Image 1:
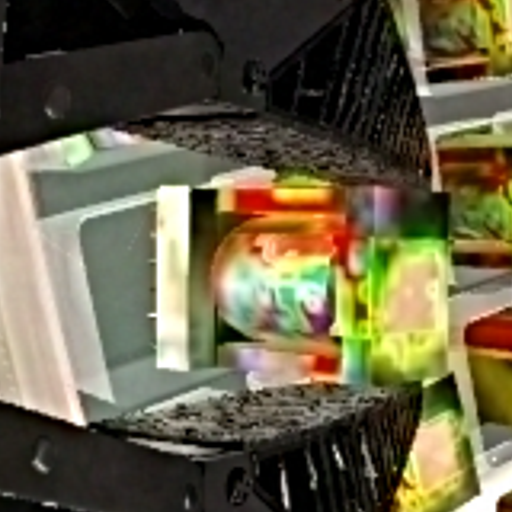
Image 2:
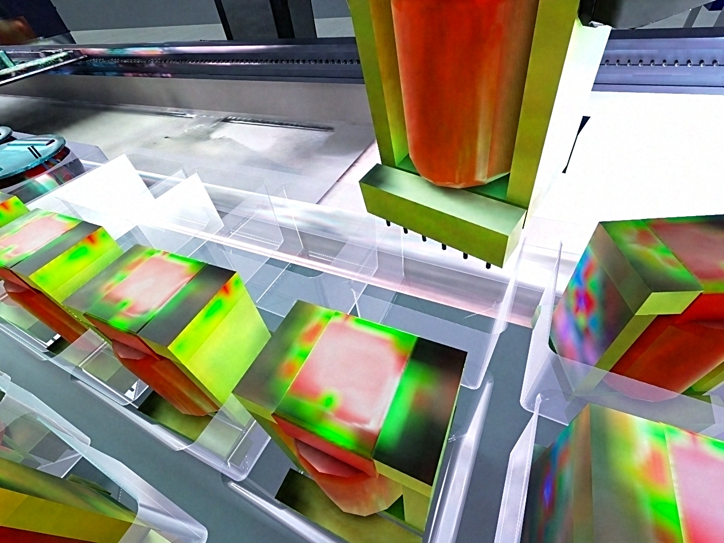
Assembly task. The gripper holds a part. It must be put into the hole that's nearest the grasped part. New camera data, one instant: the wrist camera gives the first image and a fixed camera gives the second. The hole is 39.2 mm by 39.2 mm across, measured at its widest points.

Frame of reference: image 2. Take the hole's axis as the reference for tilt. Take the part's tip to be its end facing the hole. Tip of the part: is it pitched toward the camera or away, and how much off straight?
Away, 10°
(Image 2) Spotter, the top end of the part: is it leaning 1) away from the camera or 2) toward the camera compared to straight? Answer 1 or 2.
2
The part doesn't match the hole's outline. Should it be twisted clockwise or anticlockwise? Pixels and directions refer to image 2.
anticlockwise
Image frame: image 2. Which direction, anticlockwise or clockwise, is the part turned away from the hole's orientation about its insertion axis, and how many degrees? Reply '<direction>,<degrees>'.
clockwise,14
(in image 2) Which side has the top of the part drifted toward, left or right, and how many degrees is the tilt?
Left, 4°
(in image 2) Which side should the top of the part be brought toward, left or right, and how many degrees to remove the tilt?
Right, 4°
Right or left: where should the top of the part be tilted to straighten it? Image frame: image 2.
right
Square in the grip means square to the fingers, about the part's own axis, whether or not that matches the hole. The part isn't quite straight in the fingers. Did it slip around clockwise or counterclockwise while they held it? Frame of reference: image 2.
It slipped around counterclockwise, 2 degrees.
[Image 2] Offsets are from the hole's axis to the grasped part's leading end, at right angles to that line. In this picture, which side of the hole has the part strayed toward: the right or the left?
It has strayed toward the right.
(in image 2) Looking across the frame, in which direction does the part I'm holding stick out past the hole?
To the right.
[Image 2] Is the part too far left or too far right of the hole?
right
